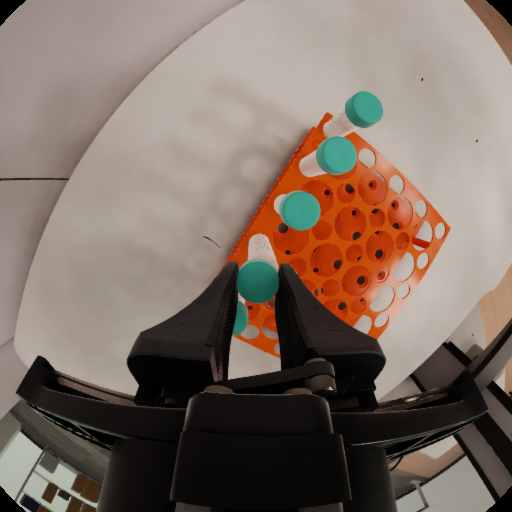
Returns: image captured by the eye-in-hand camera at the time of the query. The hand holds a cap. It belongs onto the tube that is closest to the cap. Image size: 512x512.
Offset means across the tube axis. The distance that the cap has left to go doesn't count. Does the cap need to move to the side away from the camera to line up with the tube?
No
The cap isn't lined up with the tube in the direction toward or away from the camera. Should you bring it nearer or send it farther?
Nearer
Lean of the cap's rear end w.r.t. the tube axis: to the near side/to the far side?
near side
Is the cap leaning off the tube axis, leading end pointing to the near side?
no
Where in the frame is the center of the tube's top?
x=262, y=268
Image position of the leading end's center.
x=257, y=279
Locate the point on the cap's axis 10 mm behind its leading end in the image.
x=257, y=283
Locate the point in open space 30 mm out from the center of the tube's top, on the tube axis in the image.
x=266, y=291
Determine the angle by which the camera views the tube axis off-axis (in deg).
18°
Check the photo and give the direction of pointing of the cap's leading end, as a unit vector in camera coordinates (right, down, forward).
[0.00, -0.08, 1.00]
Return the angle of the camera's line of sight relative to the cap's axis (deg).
10°
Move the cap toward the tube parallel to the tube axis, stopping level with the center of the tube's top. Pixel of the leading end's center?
x=257, y=274
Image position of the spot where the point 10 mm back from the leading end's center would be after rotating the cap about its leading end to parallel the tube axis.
x=258, y=286
